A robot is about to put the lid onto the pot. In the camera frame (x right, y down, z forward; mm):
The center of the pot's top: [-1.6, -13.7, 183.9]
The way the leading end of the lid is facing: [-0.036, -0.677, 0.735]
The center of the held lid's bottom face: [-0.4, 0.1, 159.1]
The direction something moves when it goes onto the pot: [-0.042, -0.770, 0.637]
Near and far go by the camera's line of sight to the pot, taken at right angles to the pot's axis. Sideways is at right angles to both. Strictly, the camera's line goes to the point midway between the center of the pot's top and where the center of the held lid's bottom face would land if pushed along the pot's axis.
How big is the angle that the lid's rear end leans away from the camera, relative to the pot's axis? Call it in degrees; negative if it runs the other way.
-8
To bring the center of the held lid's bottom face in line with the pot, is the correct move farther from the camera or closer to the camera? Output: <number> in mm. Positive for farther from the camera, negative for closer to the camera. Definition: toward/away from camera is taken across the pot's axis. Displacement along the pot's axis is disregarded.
10
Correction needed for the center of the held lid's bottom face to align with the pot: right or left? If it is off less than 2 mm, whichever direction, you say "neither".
neither
